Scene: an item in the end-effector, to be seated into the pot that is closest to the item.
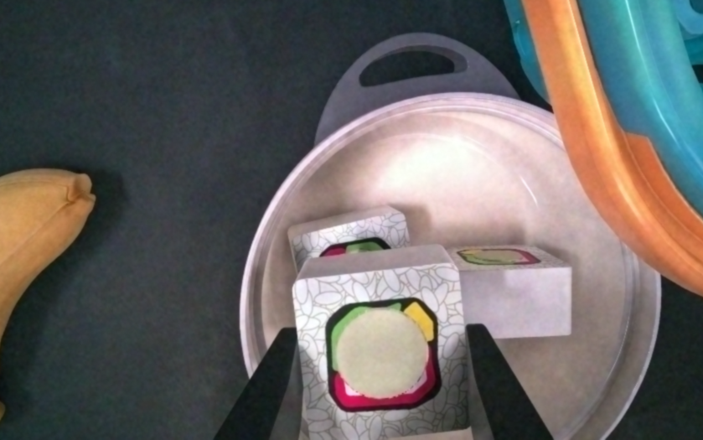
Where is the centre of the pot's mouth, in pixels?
(461, 310)

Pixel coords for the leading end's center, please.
(381, 322)

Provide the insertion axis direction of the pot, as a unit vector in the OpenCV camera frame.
[-0.13, -0.08, 0.99]

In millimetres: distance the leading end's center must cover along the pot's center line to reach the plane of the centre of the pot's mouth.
3.2 mm

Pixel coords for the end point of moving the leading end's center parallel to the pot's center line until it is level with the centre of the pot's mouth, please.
(379, 318)

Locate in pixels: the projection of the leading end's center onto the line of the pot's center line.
(464, 314)

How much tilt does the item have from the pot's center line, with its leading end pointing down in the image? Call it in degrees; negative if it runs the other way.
1

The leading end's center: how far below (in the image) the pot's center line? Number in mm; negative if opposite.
1.0

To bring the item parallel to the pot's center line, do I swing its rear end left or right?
Right

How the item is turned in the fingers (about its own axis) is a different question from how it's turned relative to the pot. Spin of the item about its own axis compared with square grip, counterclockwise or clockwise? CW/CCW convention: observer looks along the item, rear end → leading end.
Counterclockwise
